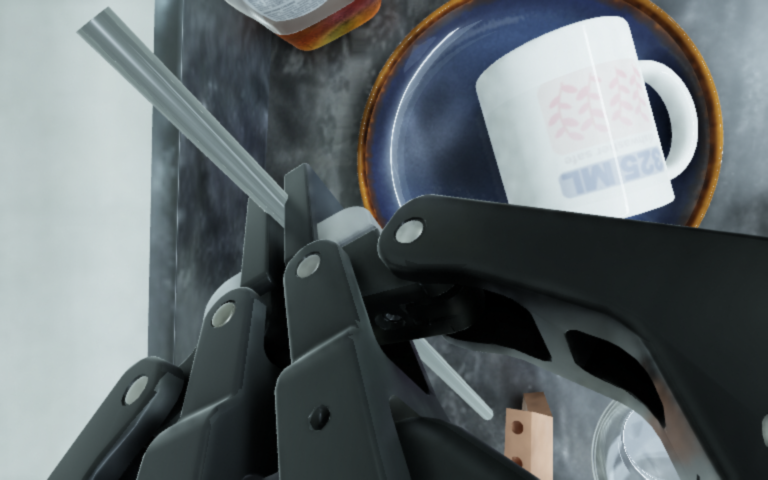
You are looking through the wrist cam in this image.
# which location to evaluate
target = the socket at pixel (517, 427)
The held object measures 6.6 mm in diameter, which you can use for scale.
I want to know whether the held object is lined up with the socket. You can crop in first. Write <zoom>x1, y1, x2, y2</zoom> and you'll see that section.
<zoom>450, 370, 550, 470</zoom>
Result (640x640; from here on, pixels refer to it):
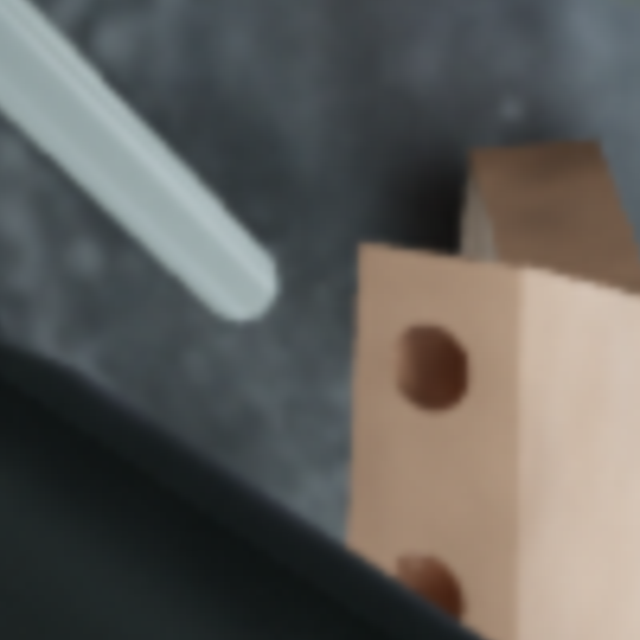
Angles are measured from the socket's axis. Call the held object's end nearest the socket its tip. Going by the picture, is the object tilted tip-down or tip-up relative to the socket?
tip-down
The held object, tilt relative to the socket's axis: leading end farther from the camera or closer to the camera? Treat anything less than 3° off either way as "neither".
farther
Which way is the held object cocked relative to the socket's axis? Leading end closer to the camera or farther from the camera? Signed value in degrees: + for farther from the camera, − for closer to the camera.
8
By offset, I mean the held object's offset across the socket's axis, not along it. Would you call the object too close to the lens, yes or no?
No
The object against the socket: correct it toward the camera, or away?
toward the camera
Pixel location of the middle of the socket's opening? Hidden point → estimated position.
(429, 367)
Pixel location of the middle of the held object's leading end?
(238, 279)
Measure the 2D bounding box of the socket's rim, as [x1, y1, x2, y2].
[391, 324, 469, 412]
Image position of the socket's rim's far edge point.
(391, 360)
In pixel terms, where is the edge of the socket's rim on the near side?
(469, 376)
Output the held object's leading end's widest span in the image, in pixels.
82
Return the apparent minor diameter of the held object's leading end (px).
77
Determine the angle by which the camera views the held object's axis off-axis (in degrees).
21
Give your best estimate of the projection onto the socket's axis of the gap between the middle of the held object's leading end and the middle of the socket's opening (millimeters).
27
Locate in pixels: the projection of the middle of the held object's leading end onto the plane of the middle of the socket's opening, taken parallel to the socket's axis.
(368, 307)
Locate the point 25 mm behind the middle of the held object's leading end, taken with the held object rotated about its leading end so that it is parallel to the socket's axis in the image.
(96, 249)
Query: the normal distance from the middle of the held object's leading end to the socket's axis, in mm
7
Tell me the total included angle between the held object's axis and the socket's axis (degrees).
14
